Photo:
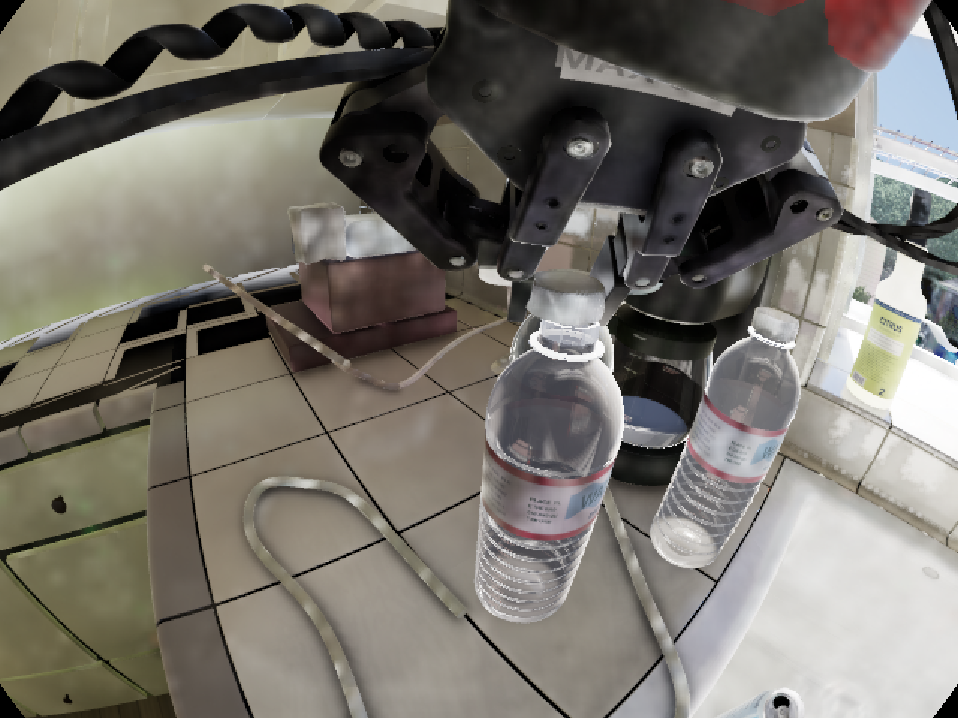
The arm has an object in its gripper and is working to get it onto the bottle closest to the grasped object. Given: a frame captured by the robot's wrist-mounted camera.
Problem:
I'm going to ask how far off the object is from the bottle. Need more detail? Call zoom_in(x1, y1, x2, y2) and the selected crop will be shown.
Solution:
zoom_in(490, 260, 640, 410)
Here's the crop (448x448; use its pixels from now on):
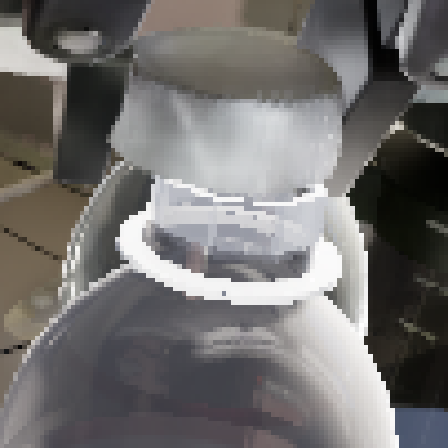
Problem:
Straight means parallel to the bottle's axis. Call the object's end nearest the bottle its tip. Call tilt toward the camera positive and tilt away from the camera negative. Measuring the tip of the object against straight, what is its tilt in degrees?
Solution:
-4°
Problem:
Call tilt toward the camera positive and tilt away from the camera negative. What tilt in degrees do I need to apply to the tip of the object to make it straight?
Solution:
+4°
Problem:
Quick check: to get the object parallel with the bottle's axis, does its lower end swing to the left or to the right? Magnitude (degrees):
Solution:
0 degrees
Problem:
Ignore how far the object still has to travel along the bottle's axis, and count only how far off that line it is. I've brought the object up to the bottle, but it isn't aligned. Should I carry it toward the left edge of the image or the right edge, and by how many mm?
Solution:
The right edge, 3.0 mm
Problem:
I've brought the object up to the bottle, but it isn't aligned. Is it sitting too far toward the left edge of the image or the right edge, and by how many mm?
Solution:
The left edge, 3.0 mm
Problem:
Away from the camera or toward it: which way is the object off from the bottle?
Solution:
toward
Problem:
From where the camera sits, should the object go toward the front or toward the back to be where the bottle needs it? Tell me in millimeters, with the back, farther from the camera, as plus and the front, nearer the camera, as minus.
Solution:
+8.3 mm
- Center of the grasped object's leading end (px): (221, 145)
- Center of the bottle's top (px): (240, 173)
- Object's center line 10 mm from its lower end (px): (231, 71)
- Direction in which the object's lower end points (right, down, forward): [-0.03, 0.86, 0.50]
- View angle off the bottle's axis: 71 degrees
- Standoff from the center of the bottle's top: 6.2 mm
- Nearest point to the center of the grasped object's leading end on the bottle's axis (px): (246, 130)
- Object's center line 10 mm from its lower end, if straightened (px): (230, 69)
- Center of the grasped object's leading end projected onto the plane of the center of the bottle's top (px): (215, 190)
